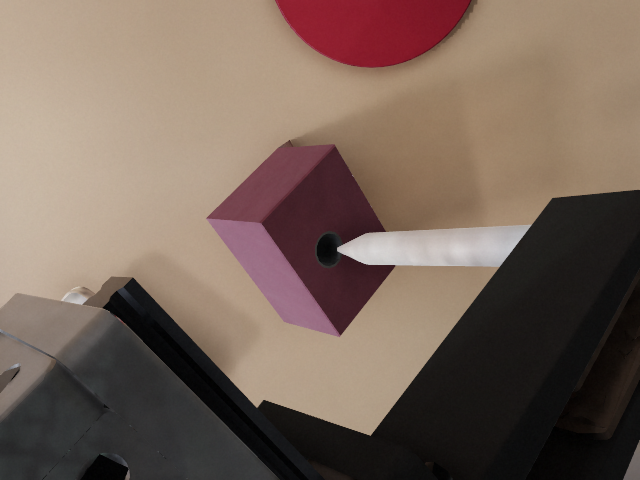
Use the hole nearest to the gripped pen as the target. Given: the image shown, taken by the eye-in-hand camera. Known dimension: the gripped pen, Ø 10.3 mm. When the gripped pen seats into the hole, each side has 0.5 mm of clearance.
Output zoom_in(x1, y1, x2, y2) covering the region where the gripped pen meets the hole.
zoom_in(270, 190, 410, 330)
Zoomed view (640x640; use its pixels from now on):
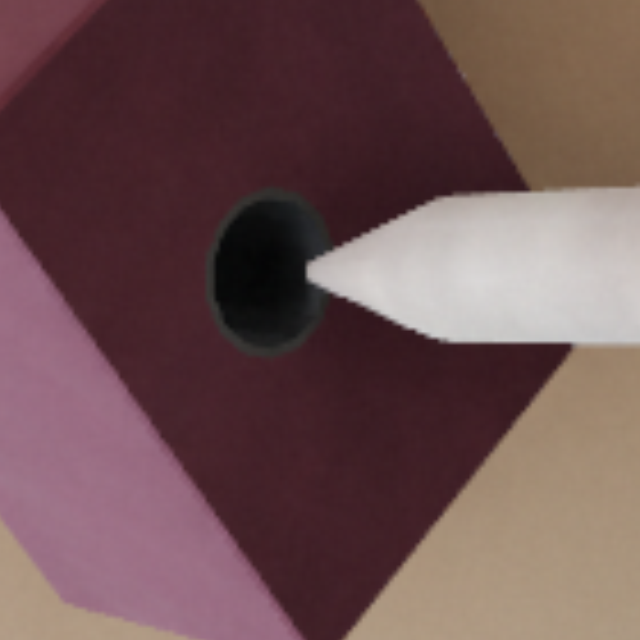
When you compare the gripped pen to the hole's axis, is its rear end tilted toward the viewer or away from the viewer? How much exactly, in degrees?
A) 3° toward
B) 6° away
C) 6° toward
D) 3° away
C
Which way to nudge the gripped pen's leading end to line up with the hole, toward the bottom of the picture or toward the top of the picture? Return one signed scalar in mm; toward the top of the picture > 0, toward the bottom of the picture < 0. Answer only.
-0.4
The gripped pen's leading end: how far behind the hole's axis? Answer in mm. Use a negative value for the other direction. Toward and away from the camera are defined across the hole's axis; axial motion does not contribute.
+3.1
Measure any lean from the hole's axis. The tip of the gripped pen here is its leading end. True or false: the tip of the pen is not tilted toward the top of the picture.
True
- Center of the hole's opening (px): (271, 272)
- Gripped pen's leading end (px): (310, 271)
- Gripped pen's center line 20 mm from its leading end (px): (478, 268)
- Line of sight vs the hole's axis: 41°
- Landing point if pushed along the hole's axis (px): (302, 270)
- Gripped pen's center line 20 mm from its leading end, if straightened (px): (499, 293)
